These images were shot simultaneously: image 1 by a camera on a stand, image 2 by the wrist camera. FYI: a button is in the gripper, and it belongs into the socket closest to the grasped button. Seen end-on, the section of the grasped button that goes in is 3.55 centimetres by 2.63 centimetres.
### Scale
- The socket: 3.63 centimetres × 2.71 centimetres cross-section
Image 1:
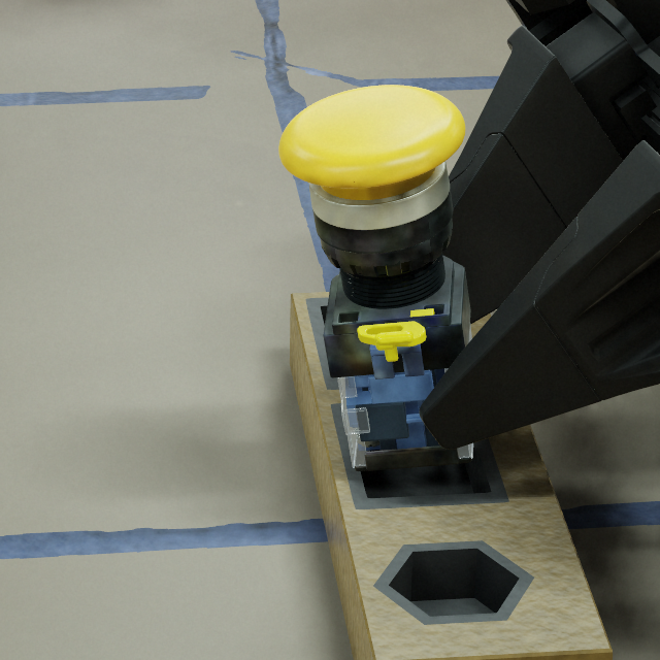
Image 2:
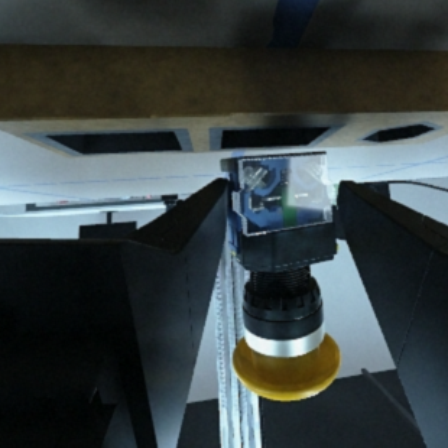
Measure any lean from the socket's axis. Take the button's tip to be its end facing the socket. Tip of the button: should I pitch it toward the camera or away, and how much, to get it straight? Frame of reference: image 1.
Toward, 3°

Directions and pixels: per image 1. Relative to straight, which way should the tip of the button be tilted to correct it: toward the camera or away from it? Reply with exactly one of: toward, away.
toward

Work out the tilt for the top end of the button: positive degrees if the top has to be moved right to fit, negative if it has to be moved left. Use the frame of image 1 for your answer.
+9°

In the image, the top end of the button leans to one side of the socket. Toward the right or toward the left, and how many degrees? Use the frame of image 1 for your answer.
Toward the left, 9°

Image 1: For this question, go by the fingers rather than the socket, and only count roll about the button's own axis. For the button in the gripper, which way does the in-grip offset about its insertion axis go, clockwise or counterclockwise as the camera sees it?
clockwise

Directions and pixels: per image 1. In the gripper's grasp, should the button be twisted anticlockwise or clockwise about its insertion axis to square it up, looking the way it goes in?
Anticlockwise

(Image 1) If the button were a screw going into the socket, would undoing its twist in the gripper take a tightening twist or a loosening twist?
It would take a loosening twist of 19 degrees.

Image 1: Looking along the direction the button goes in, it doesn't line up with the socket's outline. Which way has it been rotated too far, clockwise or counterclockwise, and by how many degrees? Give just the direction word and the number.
clockwise 11

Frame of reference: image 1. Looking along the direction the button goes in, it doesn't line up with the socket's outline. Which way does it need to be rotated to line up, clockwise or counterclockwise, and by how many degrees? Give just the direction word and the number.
counterclockwise 11
